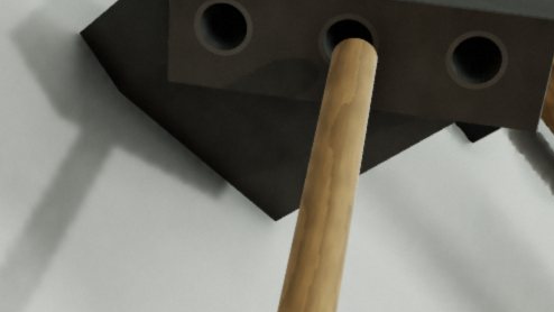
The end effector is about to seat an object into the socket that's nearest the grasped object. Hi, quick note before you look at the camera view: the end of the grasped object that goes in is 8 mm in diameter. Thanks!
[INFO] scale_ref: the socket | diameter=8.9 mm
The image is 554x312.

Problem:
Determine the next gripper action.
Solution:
Swing the object's back end 3 degrees to the left and 9 degrees toward the viewer, pivoting on its leading end. Move the object 1.7 mm to the left. Then push it straight in.

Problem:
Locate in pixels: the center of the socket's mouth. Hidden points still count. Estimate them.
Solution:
(348, 43)

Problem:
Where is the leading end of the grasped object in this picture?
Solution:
(355, 54)

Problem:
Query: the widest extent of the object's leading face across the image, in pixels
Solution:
45 px

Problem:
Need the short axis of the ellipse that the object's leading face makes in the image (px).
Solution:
40 px

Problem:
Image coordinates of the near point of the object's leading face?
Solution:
(361, 35)

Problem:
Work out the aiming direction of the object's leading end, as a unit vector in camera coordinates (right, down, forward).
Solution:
[0.16, -0.69, 0.71]

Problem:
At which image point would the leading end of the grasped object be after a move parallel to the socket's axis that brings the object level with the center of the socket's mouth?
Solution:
(358, 45)

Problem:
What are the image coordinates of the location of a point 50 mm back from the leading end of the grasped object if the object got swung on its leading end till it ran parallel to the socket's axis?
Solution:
(317, 184)

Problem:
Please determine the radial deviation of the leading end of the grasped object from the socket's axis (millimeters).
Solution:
1.8 mm
